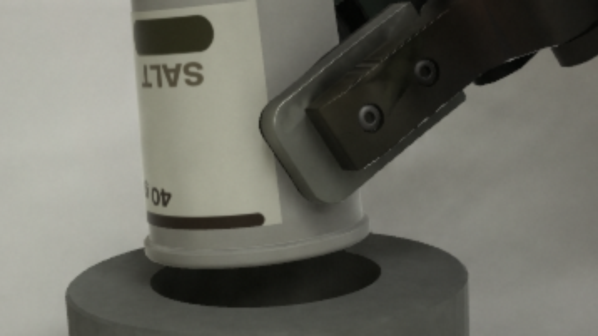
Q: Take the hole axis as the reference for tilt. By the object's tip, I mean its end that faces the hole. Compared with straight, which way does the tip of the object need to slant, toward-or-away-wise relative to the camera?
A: Away from the camera

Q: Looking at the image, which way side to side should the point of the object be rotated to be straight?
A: Left

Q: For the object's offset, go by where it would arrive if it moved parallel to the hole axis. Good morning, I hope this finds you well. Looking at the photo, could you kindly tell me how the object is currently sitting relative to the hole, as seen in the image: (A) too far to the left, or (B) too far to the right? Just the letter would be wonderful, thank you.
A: A

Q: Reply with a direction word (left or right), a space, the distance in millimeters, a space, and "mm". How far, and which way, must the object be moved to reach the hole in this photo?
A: right 1 mm

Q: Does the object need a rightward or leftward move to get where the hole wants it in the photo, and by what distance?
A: Rightward, 1 mm
